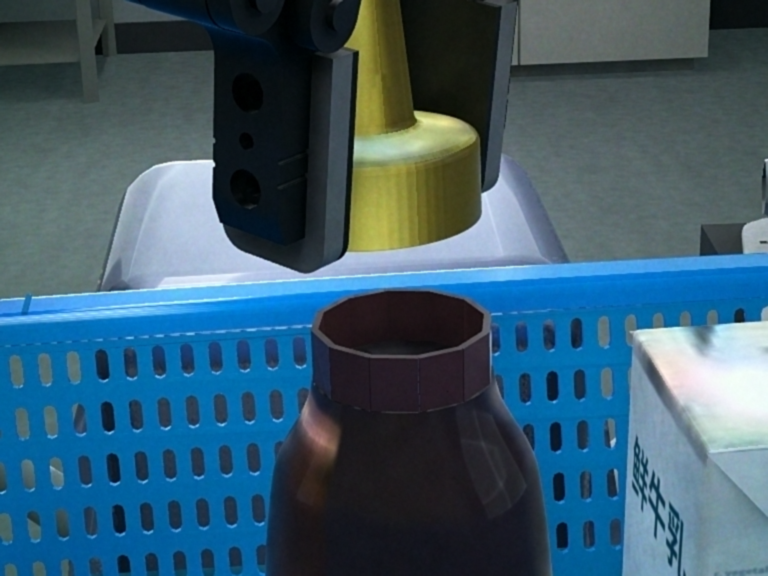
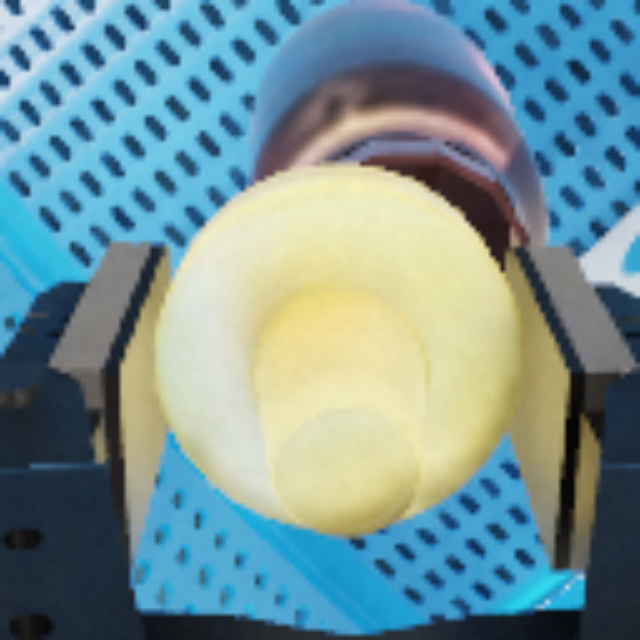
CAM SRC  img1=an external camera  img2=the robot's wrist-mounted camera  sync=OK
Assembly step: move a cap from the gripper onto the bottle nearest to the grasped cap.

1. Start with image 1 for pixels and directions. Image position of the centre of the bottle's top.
(401, 321)

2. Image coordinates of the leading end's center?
(369, 217)

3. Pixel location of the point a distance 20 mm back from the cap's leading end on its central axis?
(363, 107)

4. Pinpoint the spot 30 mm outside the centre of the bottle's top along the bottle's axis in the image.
(397, 168)

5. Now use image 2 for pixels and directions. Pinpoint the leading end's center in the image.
(337, 330)

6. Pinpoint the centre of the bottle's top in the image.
(408, 272)

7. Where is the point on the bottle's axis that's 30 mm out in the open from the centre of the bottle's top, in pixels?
(422, 343)

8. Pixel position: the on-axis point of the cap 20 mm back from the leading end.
(341, 383)

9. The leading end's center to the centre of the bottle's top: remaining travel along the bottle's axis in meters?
0.0237 m

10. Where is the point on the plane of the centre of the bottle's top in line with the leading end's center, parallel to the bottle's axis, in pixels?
(338, 275)

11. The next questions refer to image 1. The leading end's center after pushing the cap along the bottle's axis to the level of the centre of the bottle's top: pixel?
(373, 339)

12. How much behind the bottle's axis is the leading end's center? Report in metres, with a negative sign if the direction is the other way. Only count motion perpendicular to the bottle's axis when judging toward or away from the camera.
-0.0080

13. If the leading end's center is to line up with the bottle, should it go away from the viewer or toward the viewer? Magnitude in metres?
Away, 0.0080 m

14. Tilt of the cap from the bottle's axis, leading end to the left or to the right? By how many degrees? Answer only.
Right, 1°

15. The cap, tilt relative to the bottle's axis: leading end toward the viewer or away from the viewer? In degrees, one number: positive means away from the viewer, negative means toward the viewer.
-2

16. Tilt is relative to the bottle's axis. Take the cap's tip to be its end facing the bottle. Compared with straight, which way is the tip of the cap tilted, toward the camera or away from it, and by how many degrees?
Toward the camera, 2°

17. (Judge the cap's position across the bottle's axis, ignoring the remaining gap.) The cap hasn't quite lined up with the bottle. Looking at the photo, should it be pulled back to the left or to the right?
It should be pulled back to the right.

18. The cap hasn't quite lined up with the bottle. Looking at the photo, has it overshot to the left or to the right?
It has overshot to the left.

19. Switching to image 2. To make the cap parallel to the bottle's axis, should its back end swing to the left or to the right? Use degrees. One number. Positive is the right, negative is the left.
-1
